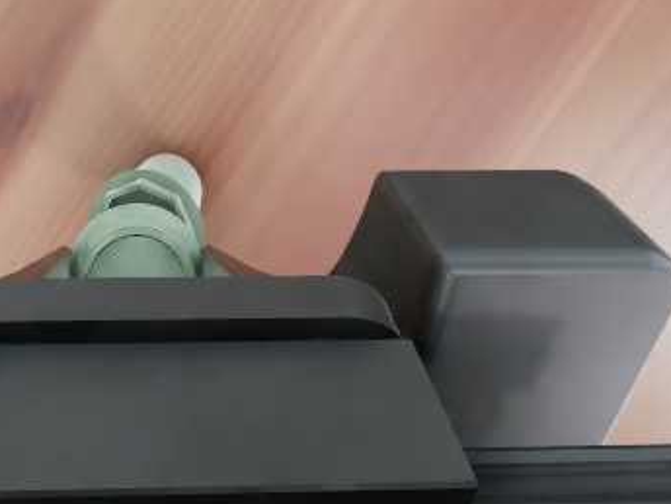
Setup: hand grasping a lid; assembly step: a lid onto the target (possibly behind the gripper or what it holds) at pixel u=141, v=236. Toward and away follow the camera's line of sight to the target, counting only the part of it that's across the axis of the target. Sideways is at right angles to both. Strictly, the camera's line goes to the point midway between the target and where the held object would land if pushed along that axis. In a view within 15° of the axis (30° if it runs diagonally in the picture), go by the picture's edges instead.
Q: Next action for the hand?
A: Tilt the lid's back end 13° to the left and 8° further from the camera, pivoting on its leading end. Shift the lid 3 mm to the left and 1 mm nearer to the camera. Then guide it straight on.
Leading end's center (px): (136, 272)
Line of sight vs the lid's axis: 27°
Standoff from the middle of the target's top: 14 mm
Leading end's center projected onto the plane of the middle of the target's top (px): (148, 247)
